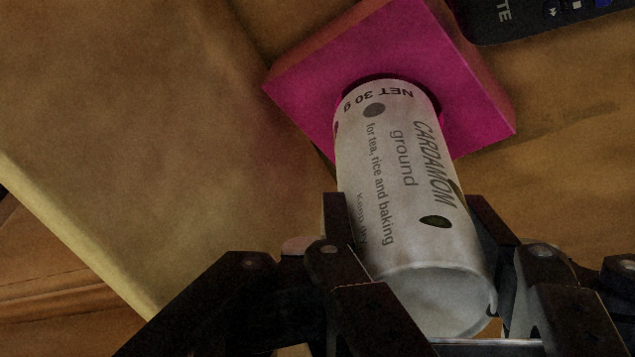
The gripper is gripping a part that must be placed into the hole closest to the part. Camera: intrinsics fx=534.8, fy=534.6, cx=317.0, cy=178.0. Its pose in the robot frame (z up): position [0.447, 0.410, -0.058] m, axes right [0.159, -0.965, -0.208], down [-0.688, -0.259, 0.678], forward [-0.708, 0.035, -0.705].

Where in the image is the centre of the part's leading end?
(383, 121)

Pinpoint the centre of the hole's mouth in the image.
(387, 119)

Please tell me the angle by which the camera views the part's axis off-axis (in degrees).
35 degrees

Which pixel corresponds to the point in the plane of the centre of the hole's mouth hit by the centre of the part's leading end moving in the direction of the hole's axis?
(386, 107)

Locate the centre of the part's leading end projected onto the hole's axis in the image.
(385, 133)

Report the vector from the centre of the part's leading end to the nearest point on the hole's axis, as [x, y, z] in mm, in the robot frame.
[-5.6, -2.2, 0.0]

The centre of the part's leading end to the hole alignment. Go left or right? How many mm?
right, 1.6 mm

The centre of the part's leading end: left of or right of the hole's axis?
left

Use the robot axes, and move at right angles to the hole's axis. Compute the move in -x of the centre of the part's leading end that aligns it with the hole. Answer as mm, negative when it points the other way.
5.6

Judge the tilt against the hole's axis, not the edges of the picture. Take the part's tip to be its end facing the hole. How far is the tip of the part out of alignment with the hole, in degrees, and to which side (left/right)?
13 degrees, left

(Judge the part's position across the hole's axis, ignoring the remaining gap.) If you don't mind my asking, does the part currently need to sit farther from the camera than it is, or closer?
farther

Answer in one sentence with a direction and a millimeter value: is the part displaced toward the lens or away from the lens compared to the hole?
It is displaced 5.8 mm toward the lens.

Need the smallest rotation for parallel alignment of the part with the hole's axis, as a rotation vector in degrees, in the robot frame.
[-13, -6, 0]

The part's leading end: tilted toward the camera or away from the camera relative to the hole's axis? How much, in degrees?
away, 5 degrees
